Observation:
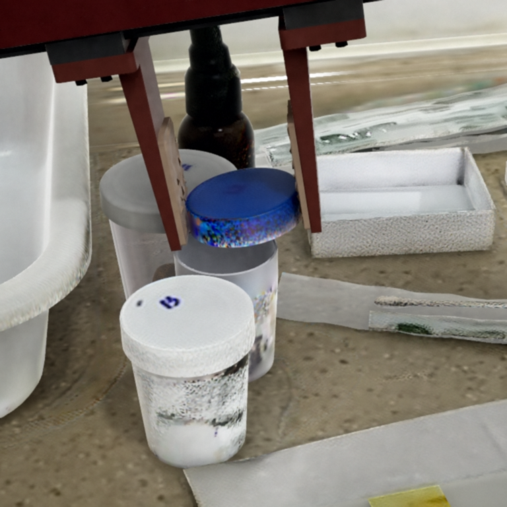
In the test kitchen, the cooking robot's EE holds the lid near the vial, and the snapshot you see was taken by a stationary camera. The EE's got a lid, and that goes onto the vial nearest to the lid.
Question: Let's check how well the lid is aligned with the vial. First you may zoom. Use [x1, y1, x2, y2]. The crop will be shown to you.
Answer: [150, 120, 410, 380]
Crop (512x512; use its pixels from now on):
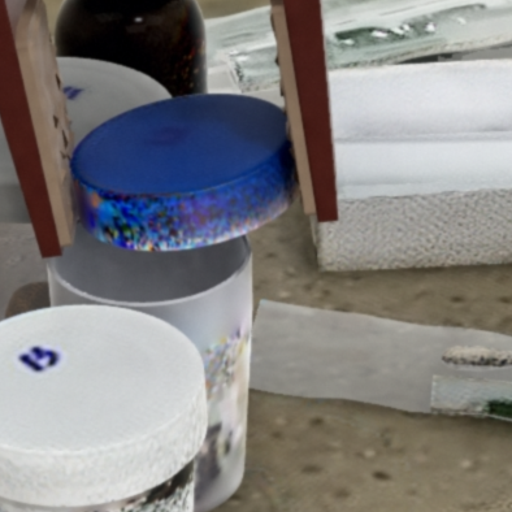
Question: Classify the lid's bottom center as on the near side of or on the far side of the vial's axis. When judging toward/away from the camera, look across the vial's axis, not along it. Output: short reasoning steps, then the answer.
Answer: Bottom at [191, 195], vial at [148, 249]
Gap along the axis ≈ 10.2 mm
Pushed straight on, it lands at [193, 244]
Its miss has a component of 3.0 px to the far side
Scale that way ≈ 2.85 px/mm
Offset = 3.0 / 2.85 = 1.1 mm
Final answer: far side
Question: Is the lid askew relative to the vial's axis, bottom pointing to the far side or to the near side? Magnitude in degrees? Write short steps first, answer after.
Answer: If it were straight, the lid would be seen about 61° from end-on
It's seen about 63° from end-on
Its upper end leans 63 - 61 = 2° to the far side, so its bottom points to the near side
Final answer: near side, 2°
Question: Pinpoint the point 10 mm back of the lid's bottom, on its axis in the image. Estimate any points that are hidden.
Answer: [181, 144]
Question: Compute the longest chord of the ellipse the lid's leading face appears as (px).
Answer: 229 px
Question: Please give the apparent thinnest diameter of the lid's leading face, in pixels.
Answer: 102 px
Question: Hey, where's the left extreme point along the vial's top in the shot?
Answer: [45, 255]
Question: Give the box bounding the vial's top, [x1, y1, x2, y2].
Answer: [46, 199, 249, 303]
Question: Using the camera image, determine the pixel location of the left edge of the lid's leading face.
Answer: [78, 213]
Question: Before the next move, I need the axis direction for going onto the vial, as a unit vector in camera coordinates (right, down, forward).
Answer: [0.03, 0.86, 0.52]
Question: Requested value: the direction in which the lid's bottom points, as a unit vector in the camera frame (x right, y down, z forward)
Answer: [0.16, 0.86, 0.47]
